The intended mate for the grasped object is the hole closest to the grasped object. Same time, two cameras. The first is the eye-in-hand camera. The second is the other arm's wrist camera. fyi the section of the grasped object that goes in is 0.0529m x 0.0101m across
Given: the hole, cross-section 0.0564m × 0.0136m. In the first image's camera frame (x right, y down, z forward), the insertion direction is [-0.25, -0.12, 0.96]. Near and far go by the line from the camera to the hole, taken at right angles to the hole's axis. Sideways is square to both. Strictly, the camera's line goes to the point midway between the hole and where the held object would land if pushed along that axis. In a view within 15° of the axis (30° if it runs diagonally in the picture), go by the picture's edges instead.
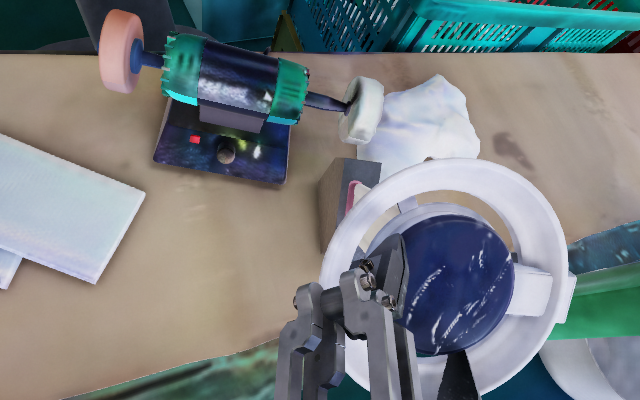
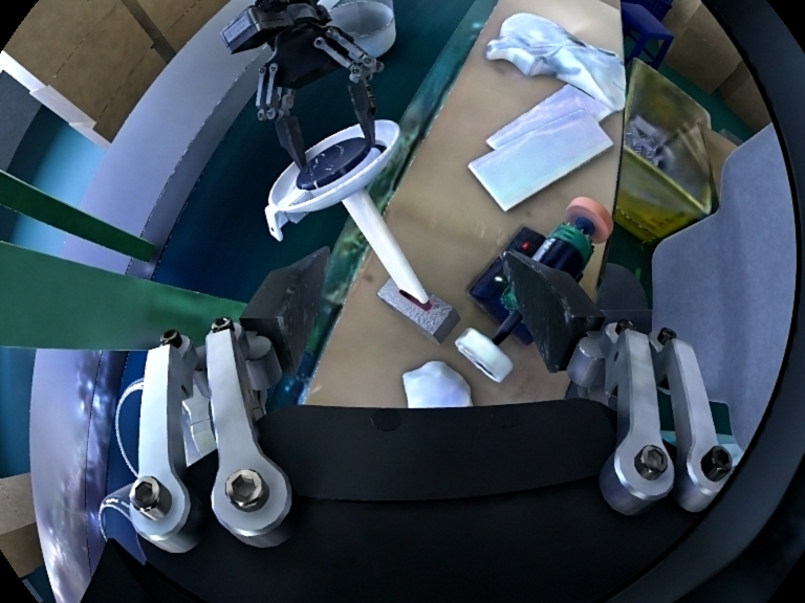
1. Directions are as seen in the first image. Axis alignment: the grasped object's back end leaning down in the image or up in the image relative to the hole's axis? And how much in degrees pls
Down, 6 degrees
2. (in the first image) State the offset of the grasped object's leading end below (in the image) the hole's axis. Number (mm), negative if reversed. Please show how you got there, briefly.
Leading end at (356, 209), hole at (352, 209)
Gap along the axis ≈ 13.8 mm
Pushed straight in, it lands at (351, 207)
Its miss has a component of 1.7 px up in the image
Scale that way ≈ 0.94 px/mm
Offset = 1.7 / 0.94 = 1.8 mm
Answer: -1.8
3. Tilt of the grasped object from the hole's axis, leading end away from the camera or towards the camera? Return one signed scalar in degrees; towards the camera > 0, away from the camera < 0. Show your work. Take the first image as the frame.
If it were straight, the grasped object would be seen about 22° from end-on
It's seen about 18° from end-on
Its back end leans 22 - 18 = 4° towards the camera, so its leading end points away from the camera
Answer: -4
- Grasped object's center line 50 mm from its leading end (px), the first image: (369, 220)
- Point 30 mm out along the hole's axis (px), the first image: (362, 213)
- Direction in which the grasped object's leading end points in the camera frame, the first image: [-0.14, -0.18, 0.97]
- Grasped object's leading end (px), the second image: (413, 292)
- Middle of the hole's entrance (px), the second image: (415, 297)
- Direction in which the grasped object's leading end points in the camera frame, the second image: [0.38, 0.57, 0.73]
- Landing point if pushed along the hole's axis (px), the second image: (417, 297)
